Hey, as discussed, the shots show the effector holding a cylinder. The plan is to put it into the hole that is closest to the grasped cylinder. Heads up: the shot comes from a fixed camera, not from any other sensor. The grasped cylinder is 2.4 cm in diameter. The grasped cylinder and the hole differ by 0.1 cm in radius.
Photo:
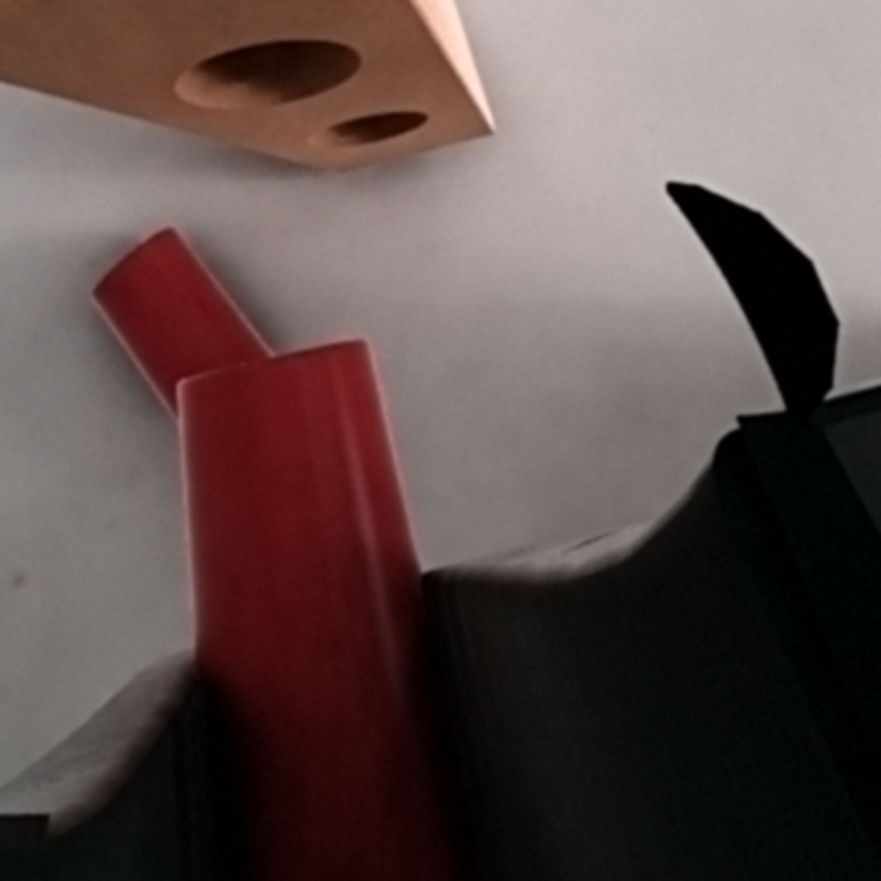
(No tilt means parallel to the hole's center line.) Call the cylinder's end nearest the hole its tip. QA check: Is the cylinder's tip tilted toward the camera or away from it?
The tip is tilted 6.6° away from the camera.

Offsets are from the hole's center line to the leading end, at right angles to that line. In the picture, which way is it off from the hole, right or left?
left

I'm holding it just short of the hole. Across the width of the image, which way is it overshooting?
To the left.

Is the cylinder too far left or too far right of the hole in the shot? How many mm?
Left, 4.5 mm

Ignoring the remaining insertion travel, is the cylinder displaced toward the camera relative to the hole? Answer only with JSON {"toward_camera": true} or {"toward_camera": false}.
{"toward_camera": false}
